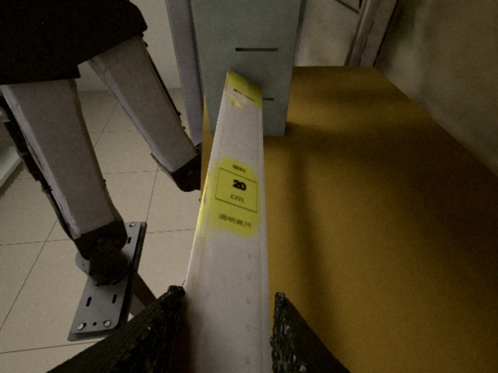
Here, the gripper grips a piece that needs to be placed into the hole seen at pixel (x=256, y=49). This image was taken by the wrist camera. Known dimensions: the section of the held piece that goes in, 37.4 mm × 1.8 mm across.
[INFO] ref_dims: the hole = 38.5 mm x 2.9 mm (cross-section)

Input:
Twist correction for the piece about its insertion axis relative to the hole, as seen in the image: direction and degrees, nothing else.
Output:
counterclockwise 30.9°

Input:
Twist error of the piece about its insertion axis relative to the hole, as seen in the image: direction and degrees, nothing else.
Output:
clockwise 30.9°

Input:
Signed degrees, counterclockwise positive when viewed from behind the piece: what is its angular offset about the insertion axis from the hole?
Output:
-30.9

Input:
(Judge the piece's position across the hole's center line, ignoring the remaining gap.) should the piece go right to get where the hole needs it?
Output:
yes

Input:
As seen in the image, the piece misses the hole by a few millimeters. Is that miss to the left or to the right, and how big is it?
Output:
To the left, 9.7 mm

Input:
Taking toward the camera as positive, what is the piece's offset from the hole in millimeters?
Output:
-26.2 mm

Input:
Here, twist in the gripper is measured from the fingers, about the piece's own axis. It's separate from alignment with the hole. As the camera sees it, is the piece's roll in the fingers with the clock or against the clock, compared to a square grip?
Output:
with the clock

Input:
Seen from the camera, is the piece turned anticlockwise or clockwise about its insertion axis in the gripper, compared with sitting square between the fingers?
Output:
Clockwise

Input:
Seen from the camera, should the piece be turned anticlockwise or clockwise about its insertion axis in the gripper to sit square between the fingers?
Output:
Anticlockwise
